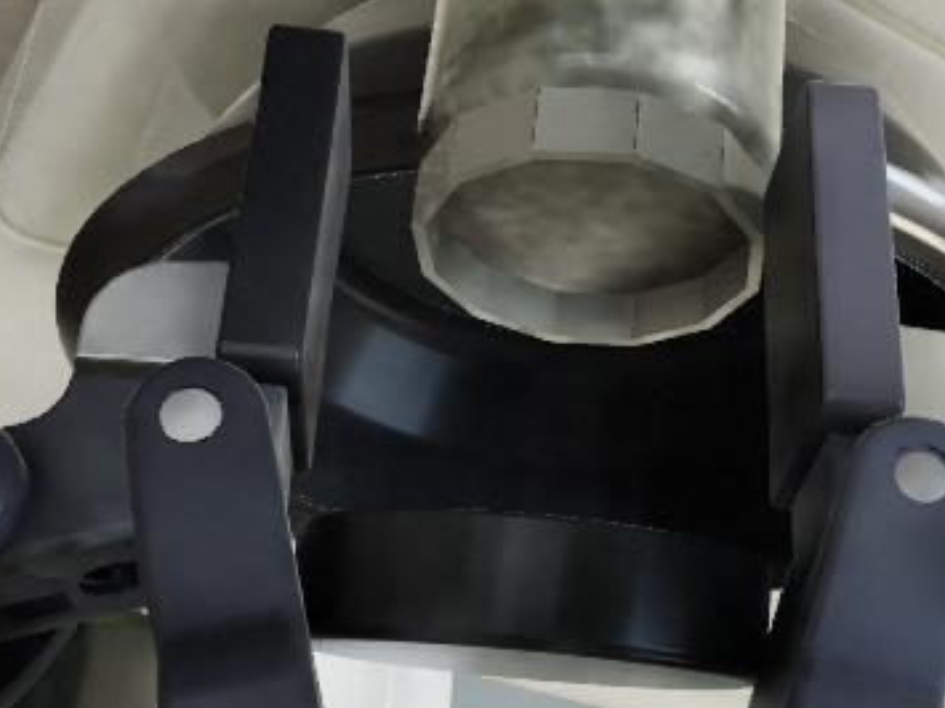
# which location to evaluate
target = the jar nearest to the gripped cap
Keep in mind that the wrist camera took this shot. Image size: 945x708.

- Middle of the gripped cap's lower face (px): (535, 549)
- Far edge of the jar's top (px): (578, 345)
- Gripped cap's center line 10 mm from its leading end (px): (525, 655)
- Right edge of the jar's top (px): (764, 274)
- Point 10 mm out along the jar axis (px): (580, 337)
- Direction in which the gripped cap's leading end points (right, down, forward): [0.09, -0.98, 0.20]
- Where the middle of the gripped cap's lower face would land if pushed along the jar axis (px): (567, 223)
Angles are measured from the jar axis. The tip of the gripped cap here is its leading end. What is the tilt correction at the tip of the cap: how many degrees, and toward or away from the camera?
14° away from the camera
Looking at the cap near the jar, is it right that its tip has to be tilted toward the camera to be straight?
No
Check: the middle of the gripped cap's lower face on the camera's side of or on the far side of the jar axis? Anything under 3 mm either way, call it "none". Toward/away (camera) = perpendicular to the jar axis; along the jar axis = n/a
Camera's side
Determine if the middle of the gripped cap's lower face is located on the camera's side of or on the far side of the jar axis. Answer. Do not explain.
Camera's side
